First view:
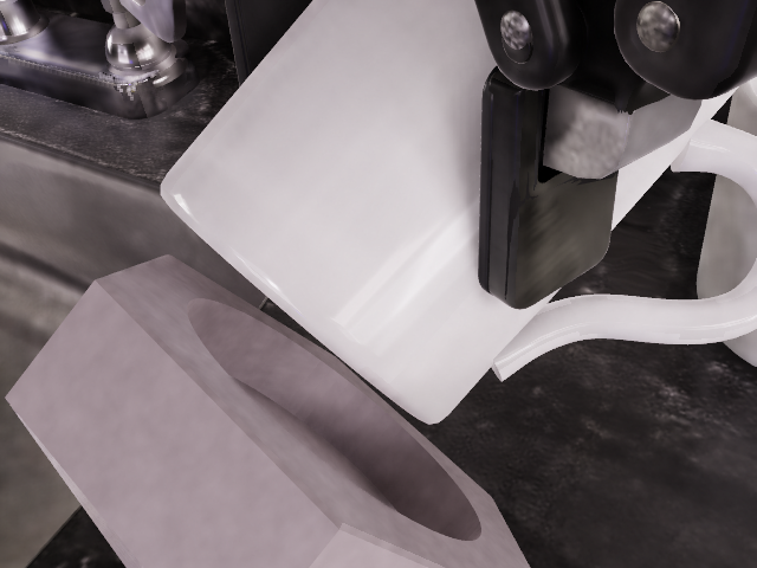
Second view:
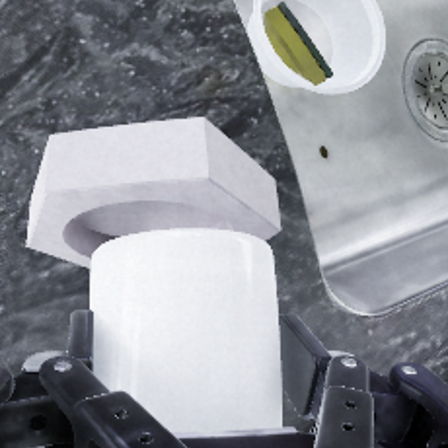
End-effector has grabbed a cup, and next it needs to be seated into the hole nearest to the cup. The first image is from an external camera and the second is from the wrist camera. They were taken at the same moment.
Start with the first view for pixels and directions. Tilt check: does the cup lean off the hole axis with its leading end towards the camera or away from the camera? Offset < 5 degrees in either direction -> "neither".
towards

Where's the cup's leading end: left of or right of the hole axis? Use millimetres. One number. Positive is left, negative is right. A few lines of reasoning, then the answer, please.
Leading end at x=295, y=311, hole at x=337, y=411
Gap along the axis ≈ 10.7 mm
Pushed straight in, it lands at x=260, y=356
Its miss has a component of 94.1 px left
Scale that way ≈ 5.33 px/mm
Offset = 94.1 / 5.33 = 17.7 mm
Answer: 17.7

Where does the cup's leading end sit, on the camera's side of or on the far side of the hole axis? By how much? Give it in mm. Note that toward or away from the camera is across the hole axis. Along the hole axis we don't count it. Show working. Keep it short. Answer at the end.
The first view: leading end at x=295, y=311, hole at x=337, y=411
The second view: leading end at x=181, y=252, hole at x=148, y=239
Let g be the gap along the axis, d the offset away from the first view's camera, and s the offset to the right in the first view
s ≈ -17.7 mm
In the first view it looks 9.3 mm out along the axis: 0.98 g + 0.2 d + 0.01 s = 9.3
In the second view it looks 12.3 mm across the axis (right is positive): 0.54 d - 0.84 s = 12.3
Solving: g = 10.6 mm, d = -4.8 mm
Answer: 4.8 mm to the camera's side

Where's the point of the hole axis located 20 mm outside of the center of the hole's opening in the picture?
x=402, y=328

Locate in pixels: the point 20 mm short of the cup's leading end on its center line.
x=366, y=229

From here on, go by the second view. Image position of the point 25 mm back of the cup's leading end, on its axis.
x=183, y=320

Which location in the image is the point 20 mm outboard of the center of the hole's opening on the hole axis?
x=148, y=287

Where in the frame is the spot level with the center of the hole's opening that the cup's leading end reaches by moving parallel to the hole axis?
x=181, y=226

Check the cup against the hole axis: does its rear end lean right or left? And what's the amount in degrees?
1 degree right
